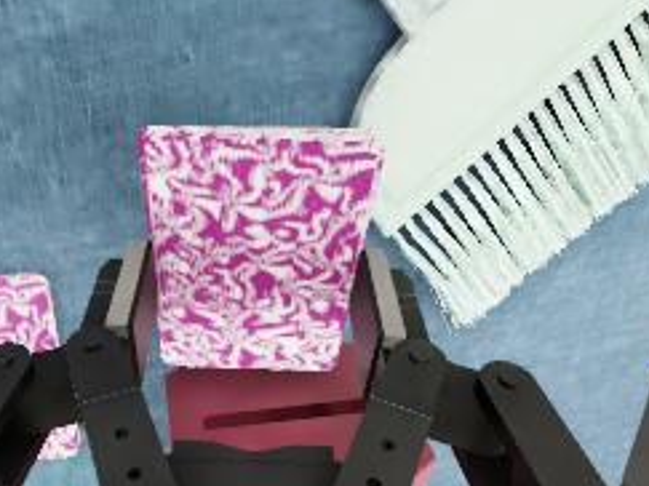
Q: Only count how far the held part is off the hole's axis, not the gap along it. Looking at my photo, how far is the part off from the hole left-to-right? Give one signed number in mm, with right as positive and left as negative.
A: -16.2 mm
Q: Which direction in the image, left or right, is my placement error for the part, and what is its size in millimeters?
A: Left, 16.2 mm
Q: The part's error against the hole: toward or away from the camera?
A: Away
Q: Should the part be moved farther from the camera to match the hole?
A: No
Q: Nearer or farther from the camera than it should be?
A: farther
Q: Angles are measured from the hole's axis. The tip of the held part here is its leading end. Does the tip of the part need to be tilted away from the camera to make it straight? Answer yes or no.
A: no
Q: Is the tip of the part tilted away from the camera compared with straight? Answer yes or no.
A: yes
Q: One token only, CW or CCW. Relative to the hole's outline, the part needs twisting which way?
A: CCW
